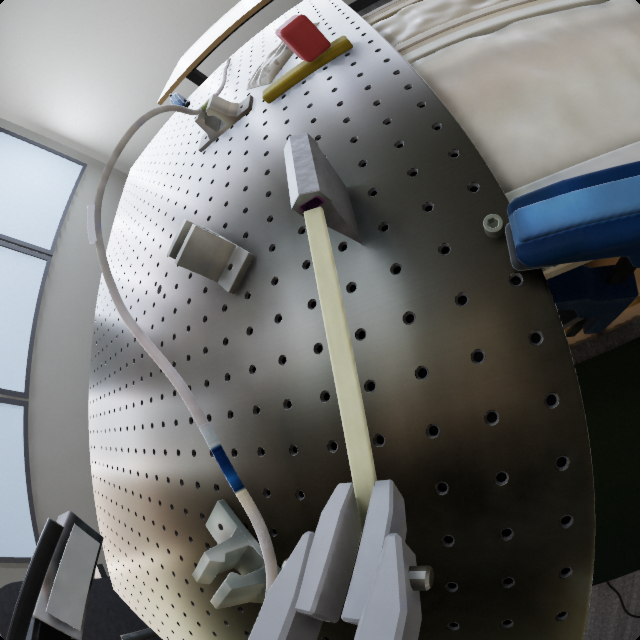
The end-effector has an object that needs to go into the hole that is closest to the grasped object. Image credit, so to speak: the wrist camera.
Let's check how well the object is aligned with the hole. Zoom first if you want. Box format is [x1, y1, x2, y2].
[260, 160, 360, 260]
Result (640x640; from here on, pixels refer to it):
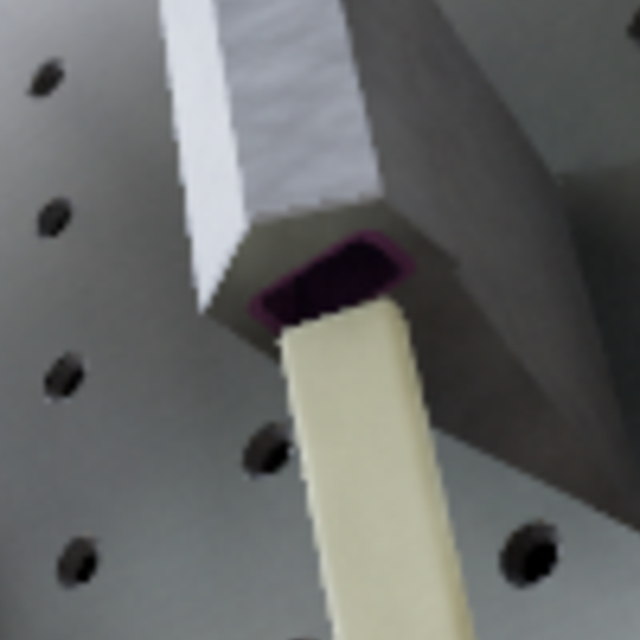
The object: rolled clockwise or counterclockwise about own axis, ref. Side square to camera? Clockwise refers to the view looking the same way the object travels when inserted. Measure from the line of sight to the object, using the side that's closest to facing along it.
Counterclockwise
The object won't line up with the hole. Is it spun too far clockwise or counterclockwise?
It's spun 18° too far clockwise.
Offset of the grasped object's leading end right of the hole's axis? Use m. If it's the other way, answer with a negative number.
+0.0002
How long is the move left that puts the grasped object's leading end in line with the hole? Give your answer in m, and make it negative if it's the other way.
+0.0002
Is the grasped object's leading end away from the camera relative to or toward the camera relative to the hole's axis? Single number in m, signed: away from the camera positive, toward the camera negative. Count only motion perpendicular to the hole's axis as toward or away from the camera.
+0.0006
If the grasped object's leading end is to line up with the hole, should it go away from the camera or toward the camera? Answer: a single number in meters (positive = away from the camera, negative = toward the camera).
-0.0006
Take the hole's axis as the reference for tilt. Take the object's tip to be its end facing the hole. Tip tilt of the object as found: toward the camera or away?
As found, the tip is tilted 5° toward the camera.
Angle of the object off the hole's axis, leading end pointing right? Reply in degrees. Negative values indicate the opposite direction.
-1
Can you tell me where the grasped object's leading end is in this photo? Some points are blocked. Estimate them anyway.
(341, 323)
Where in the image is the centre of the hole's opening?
(331, 286)
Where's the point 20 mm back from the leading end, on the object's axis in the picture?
(394, 583)
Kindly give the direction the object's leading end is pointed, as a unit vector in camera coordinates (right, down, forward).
[-0.17, -0.95, 0.27]
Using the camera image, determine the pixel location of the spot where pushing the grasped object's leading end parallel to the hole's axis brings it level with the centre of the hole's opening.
(335, 292)
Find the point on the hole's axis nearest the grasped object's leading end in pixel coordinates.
(337, 318)
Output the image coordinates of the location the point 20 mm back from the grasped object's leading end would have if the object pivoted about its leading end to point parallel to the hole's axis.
(386, 569)
